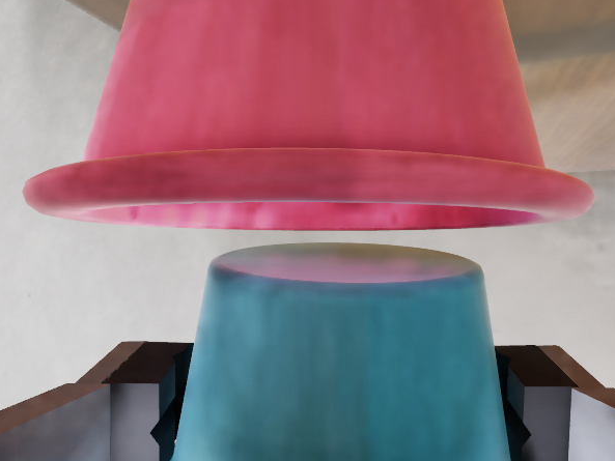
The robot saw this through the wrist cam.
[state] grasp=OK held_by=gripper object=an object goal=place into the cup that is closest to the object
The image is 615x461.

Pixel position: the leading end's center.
(345, 256)

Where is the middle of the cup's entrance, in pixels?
(320, 223)

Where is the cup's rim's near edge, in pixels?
(305, 203)

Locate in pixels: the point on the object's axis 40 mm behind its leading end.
(341, 451)

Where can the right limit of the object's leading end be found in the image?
(474, 258)

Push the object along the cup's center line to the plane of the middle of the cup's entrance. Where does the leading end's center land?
(345, 229)

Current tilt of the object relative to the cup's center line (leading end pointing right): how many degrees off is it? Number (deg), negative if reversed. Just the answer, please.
1

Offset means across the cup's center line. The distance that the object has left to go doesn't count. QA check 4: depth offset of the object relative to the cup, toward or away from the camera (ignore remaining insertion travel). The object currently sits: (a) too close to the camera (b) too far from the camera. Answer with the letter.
b

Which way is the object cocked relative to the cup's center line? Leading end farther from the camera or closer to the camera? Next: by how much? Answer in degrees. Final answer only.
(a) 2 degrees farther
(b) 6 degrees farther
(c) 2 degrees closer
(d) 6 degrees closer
d

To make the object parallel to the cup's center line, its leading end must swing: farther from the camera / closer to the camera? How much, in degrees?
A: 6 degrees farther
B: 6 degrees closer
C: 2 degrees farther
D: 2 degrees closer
A
